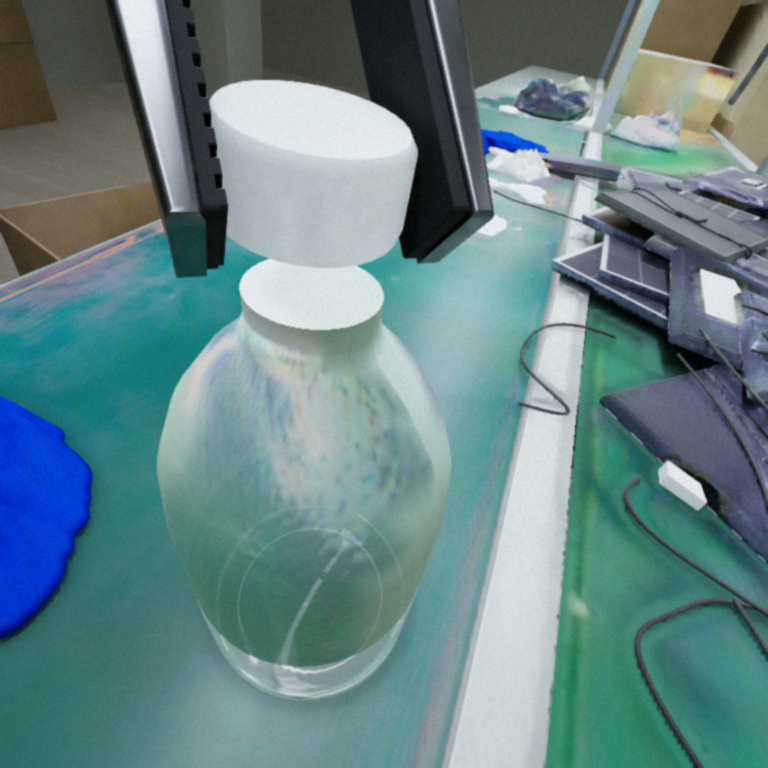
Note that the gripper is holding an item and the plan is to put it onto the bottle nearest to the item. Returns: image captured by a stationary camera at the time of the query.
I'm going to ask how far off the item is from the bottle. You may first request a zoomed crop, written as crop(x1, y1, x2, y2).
crop(120, 0, 480, 360)
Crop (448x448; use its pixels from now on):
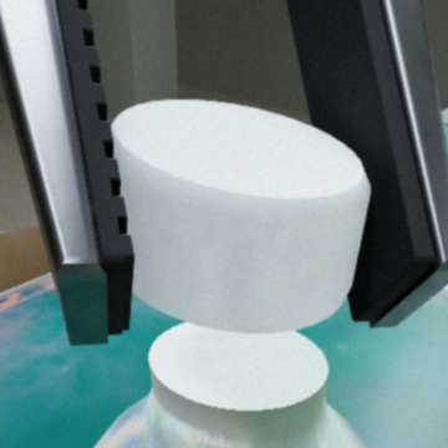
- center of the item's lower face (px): (235, 266)
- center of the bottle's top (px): (241, 358)
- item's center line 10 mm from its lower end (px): (240, 199)
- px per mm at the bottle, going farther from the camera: 3.1
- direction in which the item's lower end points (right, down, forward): [-0.19, 0.65, 0.73]
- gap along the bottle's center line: 14.9 mm
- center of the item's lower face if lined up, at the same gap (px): (245, 271)
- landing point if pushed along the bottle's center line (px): (232, 352)
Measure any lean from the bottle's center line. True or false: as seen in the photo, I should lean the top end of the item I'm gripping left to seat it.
True
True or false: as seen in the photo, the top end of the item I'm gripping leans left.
False
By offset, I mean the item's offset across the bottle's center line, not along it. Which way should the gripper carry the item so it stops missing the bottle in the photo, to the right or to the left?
It should carry it to the right.
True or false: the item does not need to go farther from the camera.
True
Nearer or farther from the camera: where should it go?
nearer
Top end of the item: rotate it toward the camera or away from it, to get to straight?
Away
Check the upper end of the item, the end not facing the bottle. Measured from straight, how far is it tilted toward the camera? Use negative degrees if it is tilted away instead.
6.0°
